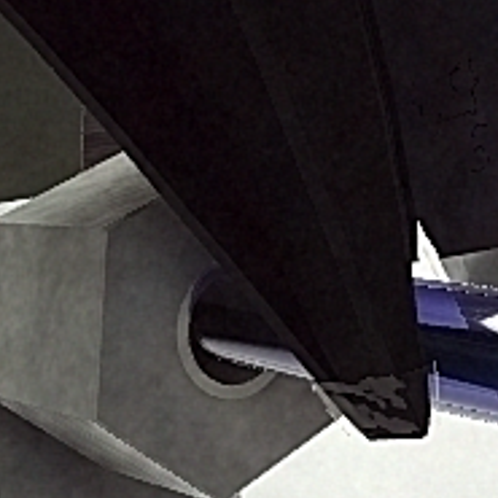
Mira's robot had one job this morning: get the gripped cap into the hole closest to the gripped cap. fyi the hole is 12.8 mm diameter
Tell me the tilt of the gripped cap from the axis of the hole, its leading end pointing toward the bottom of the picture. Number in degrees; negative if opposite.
-2
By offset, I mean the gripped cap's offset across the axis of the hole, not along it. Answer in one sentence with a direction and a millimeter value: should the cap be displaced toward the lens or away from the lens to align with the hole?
It should be displaced 3.0 mm away from the lens.
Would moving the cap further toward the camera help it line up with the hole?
No
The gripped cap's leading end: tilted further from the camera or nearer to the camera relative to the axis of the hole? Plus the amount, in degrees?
Further, 1°
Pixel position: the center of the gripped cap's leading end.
(234, 307)
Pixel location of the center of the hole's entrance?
(236, 329)
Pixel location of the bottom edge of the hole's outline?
(228, 385)
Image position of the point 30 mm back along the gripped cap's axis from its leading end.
(412, 340)
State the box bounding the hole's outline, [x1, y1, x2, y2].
[189, 274, 280, 385]
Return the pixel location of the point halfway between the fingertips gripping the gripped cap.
(462, 403)
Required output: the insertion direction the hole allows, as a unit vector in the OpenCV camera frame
[-0.67, -0.12, 0.73]
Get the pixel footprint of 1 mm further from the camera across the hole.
7.2
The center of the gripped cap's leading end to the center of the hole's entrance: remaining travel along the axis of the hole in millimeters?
3.3 mm
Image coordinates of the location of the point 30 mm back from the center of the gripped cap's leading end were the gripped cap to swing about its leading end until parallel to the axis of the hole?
(419, 331)
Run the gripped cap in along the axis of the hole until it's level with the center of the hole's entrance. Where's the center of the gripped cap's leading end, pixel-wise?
(217, 305)
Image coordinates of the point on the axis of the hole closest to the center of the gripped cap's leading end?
(253, 332)
